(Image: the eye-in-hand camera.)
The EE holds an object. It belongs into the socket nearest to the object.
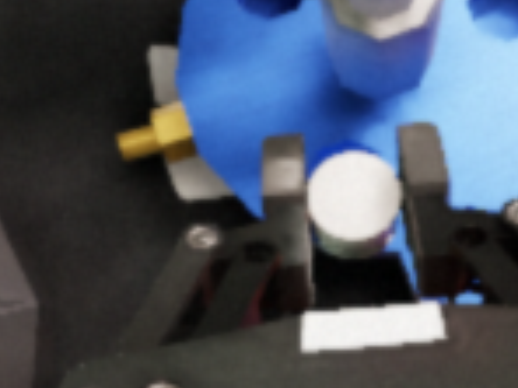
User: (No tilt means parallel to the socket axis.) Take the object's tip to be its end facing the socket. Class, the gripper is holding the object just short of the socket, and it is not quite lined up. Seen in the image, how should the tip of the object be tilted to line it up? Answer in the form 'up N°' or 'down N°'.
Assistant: up 3°
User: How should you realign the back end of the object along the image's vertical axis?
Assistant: Tilt it down
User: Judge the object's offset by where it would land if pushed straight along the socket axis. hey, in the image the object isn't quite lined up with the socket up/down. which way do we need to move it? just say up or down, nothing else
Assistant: up
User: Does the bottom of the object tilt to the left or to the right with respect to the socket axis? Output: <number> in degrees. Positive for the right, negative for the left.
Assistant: -1
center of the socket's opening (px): [346, 180]
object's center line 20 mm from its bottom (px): [354, 205]
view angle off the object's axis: 9°
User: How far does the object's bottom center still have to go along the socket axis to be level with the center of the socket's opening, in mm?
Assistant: Can't tell exactly from nearly end-on: roughly 5 to 31 mm. A look from the side would settle it.
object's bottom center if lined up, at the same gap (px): [345, 171]
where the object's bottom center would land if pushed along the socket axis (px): [356, 226]
